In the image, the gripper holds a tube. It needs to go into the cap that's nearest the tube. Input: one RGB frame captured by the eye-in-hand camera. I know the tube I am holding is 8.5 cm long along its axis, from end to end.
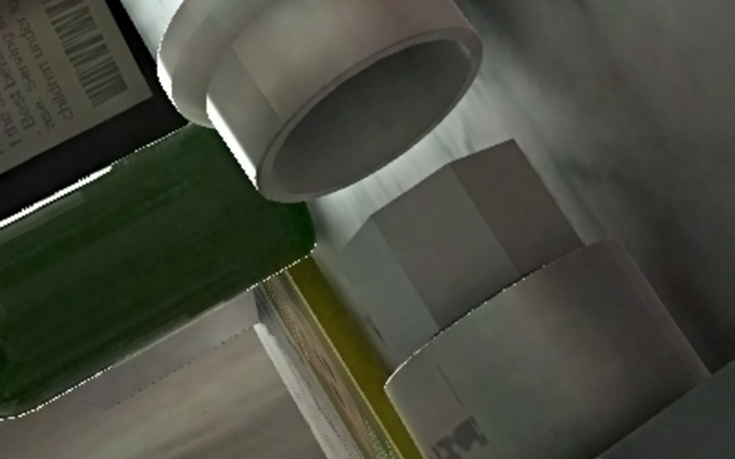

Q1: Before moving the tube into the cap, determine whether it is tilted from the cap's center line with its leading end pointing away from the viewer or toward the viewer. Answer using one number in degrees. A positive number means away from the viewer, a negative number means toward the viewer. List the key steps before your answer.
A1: If it were straight, the tube would be seen about 73° from end-on
It's seen about 76° from end-on
Its tail end leans 76 - 73 = 3° away from the viewer, so its leading end points toward the viewer
Answer: -3
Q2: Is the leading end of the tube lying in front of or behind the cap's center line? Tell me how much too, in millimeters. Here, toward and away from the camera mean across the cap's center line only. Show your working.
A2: Leading end at (433, 203), cap at (374, 119)
Gap along the axis ≈ 10.6 mm
Pushed straight in, it lands at (380, 128)
Its miss has a component of 10.3 px away from the viewer
Scale that way ≈ 3.42 px/mm
Offset = 10.3 / 3.42 = 3.0 mm
Answer: behind, 3.0 mm
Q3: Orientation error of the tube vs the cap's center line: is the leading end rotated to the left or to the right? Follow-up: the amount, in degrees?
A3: right, 3°
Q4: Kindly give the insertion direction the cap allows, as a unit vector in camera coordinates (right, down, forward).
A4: [-0.56, -0.75, 0.36]
